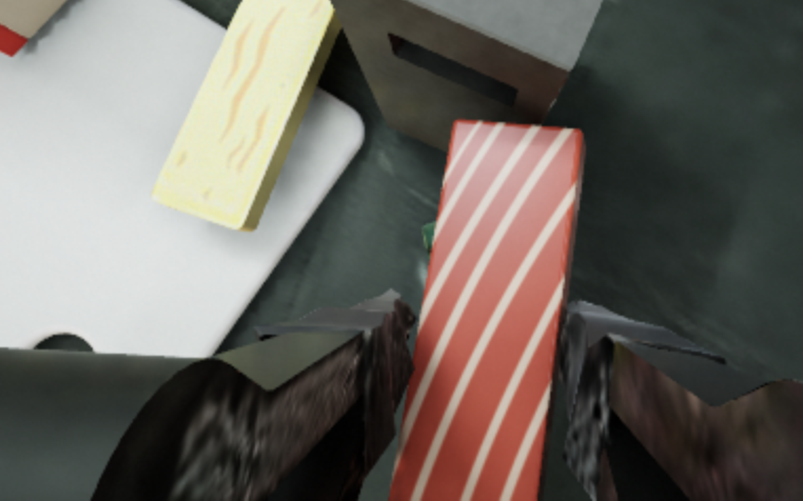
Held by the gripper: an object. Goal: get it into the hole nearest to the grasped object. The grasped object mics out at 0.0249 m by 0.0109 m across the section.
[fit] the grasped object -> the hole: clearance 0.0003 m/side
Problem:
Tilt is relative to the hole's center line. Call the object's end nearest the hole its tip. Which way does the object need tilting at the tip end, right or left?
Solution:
Right
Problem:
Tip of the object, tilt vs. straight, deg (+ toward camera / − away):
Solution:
-3°
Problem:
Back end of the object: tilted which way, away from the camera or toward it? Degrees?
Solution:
Toward the camera, 3°
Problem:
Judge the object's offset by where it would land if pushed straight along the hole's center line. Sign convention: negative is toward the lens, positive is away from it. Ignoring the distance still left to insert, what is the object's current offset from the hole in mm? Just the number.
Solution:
4.8
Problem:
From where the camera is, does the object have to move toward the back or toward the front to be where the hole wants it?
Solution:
front
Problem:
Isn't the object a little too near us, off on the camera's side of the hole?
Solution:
No
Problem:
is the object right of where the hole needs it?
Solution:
yes
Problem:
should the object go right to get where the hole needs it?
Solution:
no
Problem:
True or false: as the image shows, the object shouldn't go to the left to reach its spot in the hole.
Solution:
False
